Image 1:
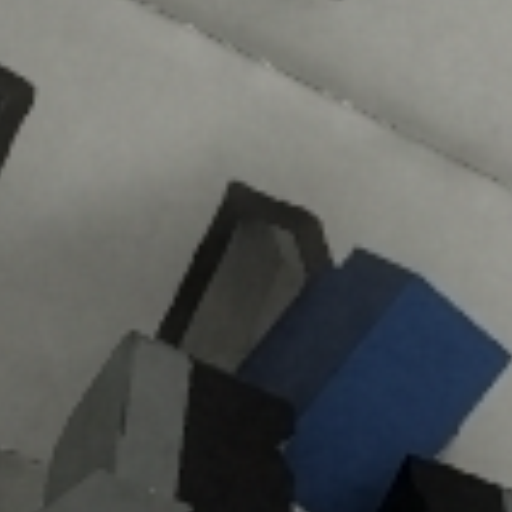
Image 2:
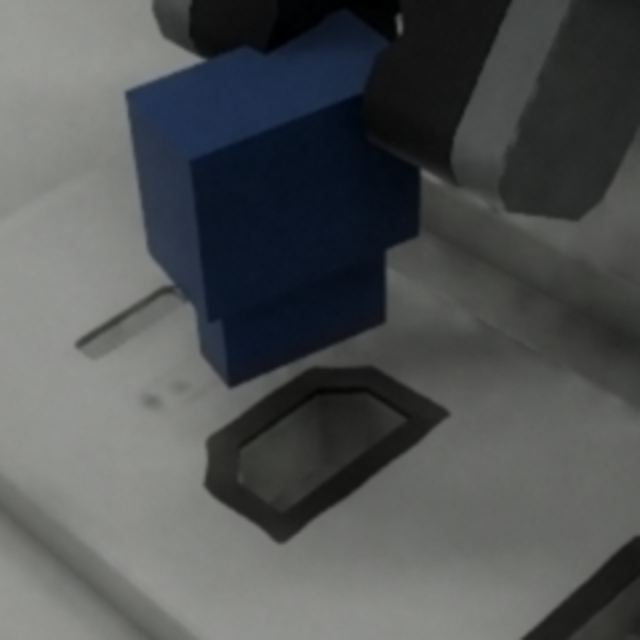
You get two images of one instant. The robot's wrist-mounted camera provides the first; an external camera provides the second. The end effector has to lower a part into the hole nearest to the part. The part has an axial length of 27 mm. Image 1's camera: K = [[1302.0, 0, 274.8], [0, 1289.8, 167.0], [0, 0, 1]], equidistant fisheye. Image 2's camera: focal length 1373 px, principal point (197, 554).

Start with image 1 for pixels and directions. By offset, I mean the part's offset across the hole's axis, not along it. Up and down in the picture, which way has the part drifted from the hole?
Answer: Down

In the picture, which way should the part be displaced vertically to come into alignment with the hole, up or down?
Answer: Up

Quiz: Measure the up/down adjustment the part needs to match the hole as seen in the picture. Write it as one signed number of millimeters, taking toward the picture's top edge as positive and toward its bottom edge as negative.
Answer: +2.6 mm

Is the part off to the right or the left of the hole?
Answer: It's off to the right.

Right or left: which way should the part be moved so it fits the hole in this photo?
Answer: left

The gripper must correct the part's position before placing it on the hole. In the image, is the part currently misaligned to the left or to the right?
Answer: To the right
